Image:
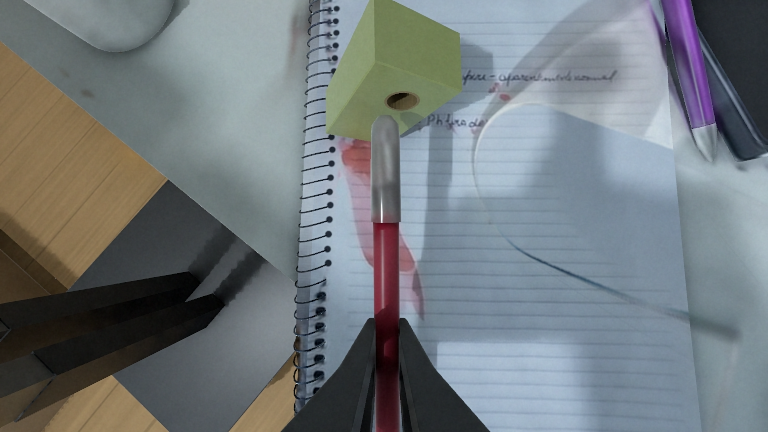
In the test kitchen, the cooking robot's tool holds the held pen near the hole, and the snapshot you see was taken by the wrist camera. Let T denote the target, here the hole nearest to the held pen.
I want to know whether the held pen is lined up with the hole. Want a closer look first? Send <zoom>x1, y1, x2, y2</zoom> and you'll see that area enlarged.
<zoom>310, 30, 520, 240</zoom>
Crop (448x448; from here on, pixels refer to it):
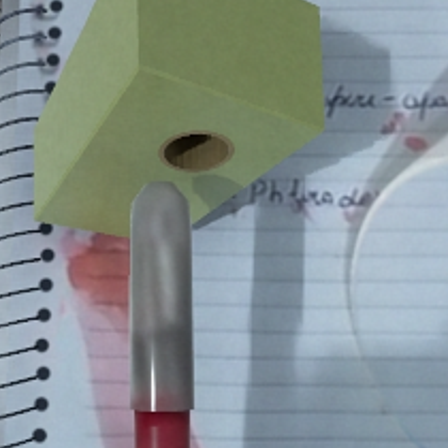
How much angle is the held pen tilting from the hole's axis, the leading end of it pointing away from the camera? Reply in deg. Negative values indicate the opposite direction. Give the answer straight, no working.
-8
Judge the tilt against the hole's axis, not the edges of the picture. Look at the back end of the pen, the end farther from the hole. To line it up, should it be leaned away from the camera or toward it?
Toward it
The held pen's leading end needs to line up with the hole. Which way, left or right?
right
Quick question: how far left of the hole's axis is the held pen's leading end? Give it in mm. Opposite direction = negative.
6.7
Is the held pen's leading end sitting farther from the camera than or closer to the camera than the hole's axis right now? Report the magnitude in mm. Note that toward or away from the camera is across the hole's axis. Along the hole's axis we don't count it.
3.9 mm closer
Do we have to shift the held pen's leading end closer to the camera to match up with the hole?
no
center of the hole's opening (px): [196, 152]
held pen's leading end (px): [160, 183]
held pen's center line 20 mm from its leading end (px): [161, 295]
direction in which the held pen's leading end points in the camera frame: [-0.01, -1.00, -0.06]
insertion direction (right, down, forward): [-0.01, -1.00, 0.08]
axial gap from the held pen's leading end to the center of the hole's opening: 7.6 mm
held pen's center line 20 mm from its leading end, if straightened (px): [162, 292]
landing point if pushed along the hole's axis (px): [159, 142]
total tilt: 8°
